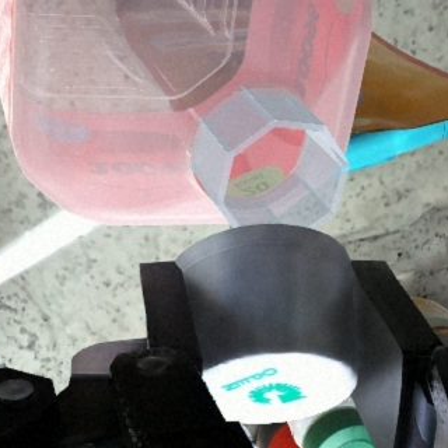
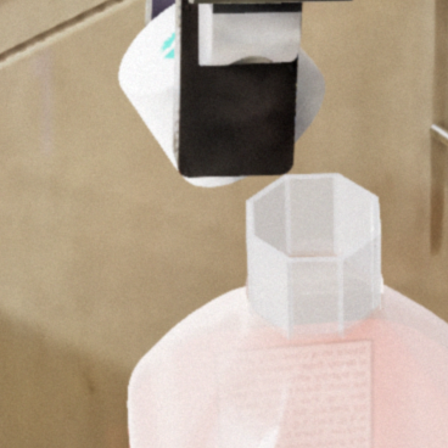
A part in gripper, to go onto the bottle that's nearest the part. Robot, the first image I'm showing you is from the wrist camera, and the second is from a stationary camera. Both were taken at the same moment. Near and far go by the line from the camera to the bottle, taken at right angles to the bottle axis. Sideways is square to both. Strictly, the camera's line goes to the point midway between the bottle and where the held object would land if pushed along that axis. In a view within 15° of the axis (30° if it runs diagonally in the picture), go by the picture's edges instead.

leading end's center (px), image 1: (258, 273)
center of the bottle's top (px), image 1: (283, 185)
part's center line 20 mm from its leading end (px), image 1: (269, 373)
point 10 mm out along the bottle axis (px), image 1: (301, 206)
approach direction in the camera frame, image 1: [-0.24, -0.48, 0.84]
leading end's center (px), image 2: (252, 124)
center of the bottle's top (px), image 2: (312, 216)
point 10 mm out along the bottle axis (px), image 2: (312, 176)
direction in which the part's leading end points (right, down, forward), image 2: [0.51, 0.69, 0.52]
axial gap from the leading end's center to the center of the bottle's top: 16.4 mm
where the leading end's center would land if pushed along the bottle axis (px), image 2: (255, 190)
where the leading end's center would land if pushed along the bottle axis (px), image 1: (231, 233)

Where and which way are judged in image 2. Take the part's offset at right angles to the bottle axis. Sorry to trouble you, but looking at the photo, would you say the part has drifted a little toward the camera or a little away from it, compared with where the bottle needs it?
away

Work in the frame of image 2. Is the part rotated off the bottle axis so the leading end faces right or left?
right

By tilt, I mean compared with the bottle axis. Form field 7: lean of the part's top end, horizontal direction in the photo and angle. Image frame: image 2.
Left, 31°

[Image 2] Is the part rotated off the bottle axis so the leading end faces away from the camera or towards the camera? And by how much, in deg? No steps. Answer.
towards, 5°
